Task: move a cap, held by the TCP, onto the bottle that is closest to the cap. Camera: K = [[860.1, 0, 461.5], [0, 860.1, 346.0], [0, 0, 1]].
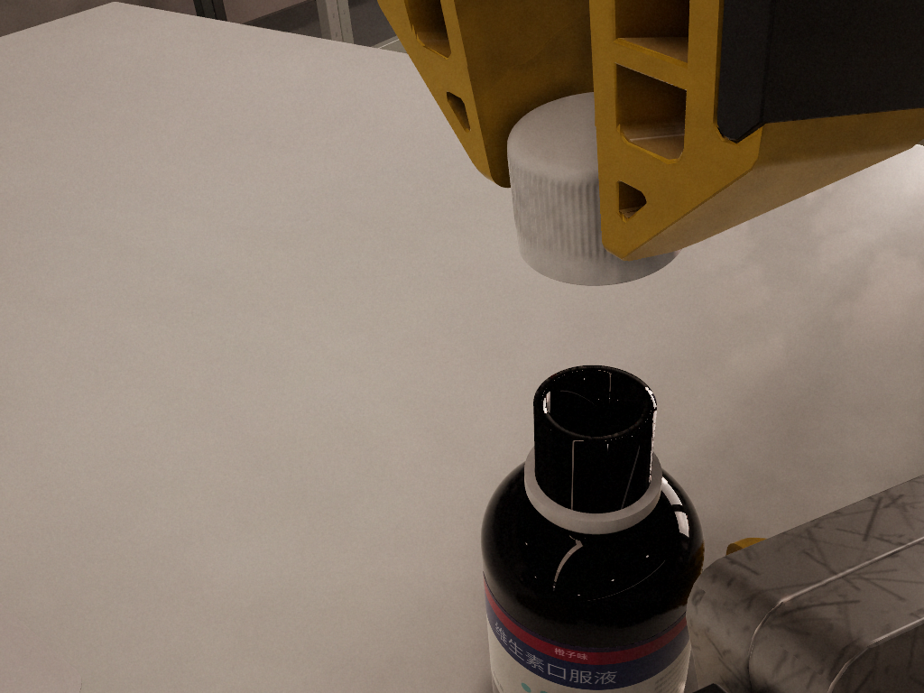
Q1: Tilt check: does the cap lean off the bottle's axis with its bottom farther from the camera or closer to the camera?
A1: Farther

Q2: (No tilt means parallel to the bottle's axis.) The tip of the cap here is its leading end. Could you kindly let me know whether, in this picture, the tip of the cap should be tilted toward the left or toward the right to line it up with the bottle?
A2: The tip should be tilted toward the left.

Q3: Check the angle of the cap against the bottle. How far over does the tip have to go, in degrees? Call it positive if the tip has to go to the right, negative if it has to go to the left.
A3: -4°

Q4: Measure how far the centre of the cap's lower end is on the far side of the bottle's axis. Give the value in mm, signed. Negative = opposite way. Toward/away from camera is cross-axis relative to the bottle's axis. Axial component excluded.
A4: -0.4

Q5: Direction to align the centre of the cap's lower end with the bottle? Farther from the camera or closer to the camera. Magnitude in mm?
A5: 0.4 mm farther

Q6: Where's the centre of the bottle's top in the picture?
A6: (594, 402)

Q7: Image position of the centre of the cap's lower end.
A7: (600, 236)

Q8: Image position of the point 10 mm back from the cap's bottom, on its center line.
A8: (598, 183)

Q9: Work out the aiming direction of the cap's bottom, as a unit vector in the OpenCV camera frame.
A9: [0.14, 0.76, 0.64]

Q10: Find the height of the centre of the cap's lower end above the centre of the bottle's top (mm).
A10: 36.3

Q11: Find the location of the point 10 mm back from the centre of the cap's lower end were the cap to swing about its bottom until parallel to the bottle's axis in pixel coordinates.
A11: (602, 180)

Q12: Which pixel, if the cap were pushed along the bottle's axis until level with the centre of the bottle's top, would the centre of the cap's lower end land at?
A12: (595, 404)
